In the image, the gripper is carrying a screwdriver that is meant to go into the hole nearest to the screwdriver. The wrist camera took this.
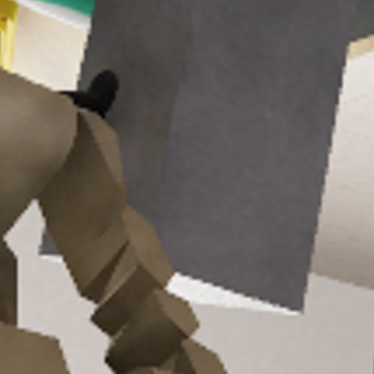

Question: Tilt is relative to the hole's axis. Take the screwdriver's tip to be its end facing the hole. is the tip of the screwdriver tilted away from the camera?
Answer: yes
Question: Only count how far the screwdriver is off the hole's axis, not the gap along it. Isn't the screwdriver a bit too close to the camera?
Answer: Yes
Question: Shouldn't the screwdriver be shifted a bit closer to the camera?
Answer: No
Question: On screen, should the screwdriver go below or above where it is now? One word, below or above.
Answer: above
